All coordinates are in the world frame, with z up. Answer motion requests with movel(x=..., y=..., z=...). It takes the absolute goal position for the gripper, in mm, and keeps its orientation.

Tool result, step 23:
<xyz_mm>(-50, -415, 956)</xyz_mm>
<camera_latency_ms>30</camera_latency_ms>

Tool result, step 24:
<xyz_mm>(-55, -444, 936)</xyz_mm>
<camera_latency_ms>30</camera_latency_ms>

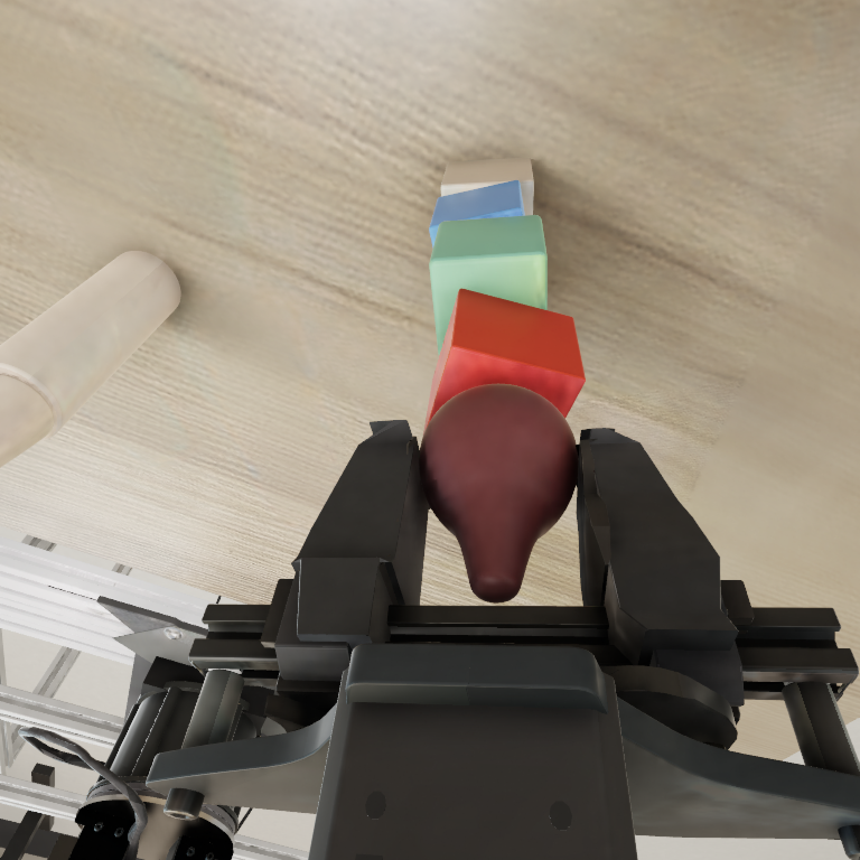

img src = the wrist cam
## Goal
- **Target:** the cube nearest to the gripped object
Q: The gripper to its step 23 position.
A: movel(x=-50, y=-415, z=956)
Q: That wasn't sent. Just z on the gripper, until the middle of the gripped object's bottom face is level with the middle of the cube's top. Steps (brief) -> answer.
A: Now at (-55, -444, 936)
Move by (0, 0, -7)
x: -55 + 0 = -55
y: -444 + 0 = -444
z: 936 - 7 = 929
Answer: movel(x=-55, y=-444, z=929)
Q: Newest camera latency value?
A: 30 ms
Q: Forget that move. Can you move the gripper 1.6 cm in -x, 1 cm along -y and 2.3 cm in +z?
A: movel(x=-71, y=-454, z=959)
